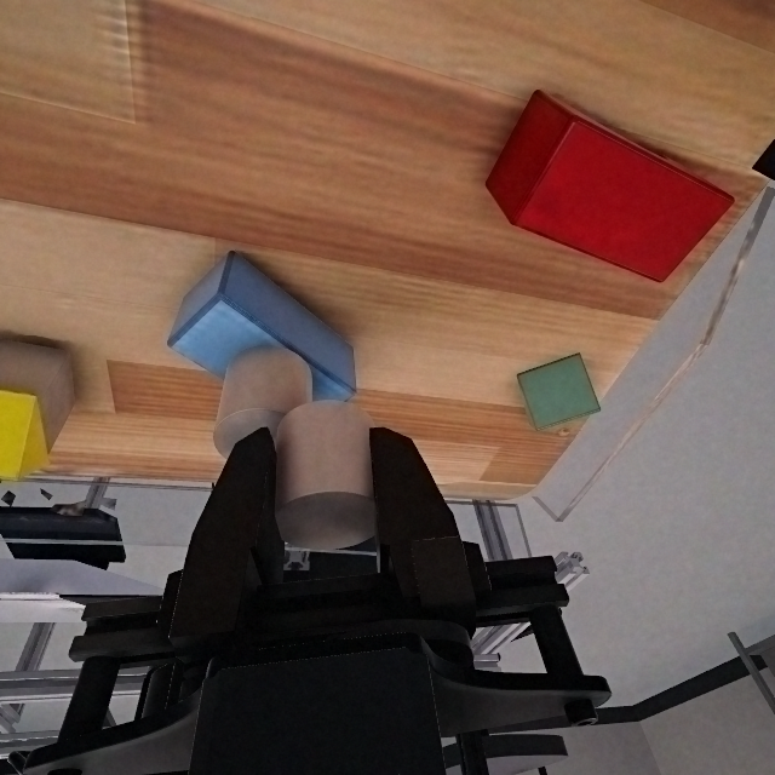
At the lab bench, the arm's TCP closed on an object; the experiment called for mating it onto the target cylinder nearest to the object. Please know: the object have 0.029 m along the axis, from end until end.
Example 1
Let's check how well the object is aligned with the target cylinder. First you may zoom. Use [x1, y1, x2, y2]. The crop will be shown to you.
[90, 240, 460, 610]
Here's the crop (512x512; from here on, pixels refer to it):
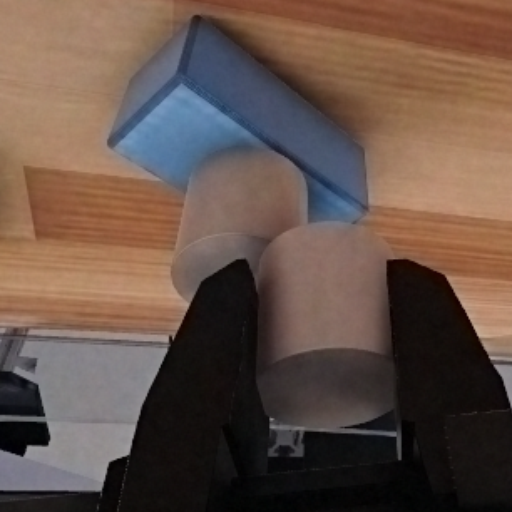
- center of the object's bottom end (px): (328, 266)
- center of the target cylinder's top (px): (239, 280)
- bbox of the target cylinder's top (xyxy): [169, 234, 306, 319]
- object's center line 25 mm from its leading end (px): (331, 371)
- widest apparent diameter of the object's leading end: 135 px
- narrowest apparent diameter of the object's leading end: 86 px
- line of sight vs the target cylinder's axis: 50.3°
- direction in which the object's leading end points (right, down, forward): [-0.11, -0.70, 0.70]
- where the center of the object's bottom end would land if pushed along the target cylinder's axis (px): (327, 258)
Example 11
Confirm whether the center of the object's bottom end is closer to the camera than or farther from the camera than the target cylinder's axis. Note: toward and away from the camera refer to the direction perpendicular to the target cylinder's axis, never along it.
closer
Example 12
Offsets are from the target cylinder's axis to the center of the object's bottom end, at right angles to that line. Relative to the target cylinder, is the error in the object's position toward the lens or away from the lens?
Toward the lens
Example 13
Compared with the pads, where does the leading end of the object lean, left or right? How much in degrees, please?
left, 0.1°
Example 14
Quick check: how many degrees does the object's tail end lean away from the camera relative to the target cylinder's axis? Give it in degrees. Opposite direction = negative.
+1.2
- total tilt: 1.2°
